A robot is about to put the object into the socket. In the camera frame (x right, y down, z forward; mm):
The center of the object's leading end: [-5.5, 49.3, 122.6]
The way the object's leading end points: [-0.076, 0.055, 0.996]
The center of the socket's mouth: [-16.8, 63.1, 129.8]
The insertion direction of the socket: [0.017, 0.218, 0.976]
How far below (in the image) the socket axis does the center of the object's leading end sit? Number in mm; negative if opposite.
-11.9
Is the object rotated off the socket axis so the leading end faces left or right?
Left
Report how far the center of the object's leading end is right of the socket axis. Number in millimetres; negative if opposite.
11.5
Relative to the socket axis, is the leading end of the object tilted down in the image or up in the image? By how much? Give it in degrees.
Up, 9.4°
